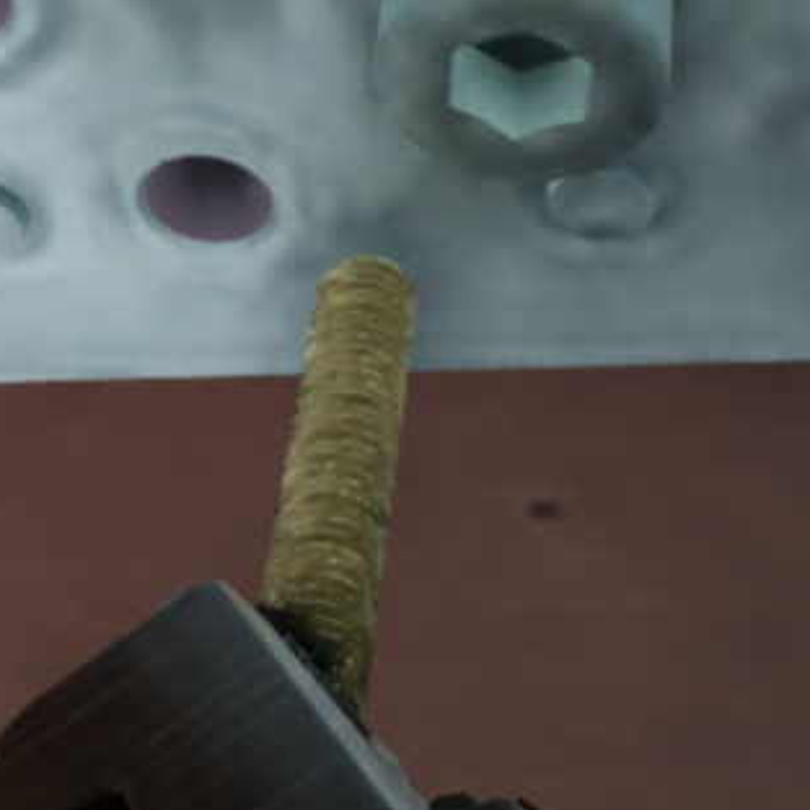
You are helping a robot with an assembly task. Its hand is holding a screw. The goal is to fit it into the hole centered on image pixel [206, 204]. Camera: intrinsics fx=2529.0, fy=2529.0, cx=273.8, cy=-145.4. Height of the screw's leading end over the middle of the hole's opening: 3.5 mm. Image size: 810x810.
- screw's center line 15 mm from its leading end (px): [334, 497]

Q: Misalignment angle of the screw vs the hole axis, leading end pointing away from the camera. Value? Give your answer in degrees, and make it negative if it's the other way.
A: 12
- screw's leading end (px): [368, 283]
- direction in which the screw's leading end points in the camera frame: [0.13, -0.48, 0.87]
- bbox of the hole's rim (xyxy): [142, 160, 271, 247]
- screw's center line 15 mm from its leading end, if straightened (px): [332, 545]
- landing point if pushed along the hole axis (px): [375, 228]

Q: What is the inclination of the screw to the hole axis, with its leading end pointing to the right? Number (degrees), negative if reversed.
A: 1

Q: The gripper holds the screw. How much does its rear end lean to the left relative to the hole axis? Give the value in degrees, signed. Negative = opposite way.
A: 1

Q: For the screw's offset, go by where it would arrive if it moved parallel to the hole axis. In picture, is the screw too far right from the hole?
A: Yes

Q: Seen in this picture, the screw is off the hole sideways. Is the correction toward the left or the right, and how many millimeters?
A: Toward the left, 9 mm
